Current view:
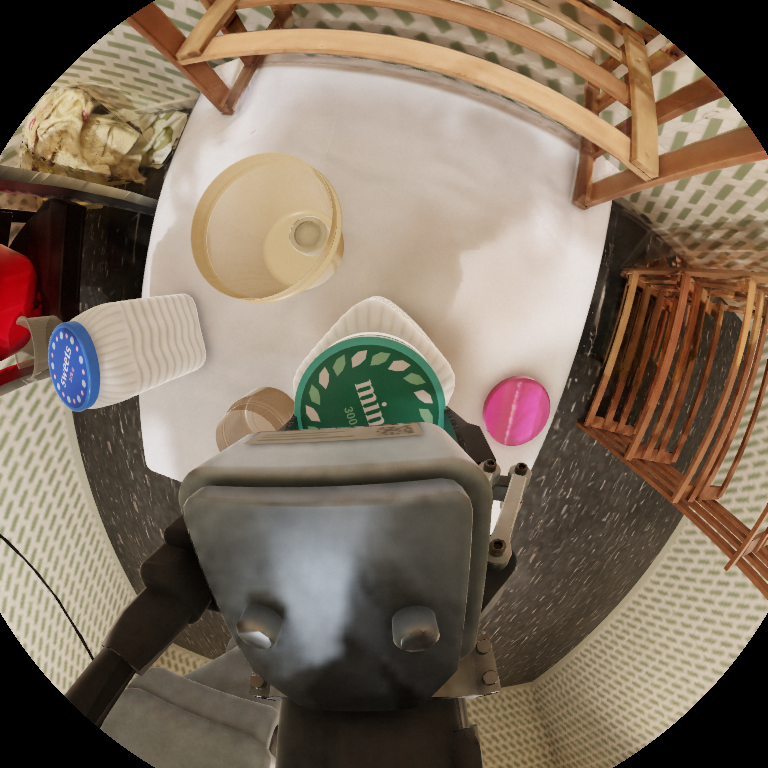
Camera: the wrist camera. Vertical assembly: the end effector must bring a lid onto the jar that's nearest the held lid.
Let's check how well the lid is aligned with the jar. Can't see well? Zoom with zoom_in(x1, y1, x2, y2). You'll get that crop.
zoom_in(260, 310, 500, 550)
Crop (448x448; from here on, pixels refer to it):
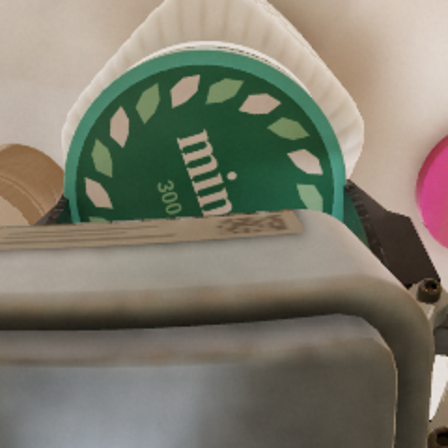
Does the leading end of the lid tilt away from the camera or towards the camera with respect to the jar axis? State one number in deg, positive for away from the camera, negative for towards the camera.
5
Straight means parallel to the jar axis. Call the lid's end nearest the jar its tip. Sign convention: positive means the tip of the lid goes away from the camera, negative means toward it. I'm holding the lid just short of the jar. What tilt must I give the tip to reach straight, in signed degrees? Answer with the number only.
-5
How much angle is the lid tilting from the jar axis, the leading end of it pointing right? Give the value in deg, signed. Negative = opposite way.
1
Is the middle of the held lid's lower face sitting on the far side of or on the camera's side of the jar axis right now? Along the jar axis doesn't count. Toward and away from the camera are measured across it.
Far side
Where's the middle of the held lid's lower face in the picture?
[205, 185]
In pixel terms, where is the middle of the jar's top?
[207, 175]
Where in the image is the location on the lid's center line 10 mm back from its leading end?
[203, 194]
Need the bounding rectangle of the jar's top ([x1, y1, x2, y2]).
[79, 46, 335, 287]
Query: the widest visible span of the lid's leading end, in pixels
270 px
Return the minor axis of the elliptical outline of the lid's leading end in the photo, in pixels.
259 px
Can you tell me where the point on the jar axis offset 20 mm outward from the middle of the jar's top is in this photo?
[204, 198]
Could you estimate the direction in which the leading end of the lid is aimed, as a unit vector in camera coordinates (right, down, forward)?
[0.00, -0.18, 0.98]
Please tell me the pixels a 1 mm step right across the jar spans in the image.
3.0
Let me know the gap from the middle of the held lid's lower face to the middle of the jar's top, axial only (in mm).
5.7 mm
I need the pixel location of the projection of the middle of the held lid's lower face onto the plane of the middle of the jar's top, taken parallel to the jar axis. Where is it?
[206, 179]
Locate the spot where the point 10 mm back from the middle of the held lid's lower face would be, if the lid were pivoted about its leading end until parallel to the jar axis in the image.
[203, 197]
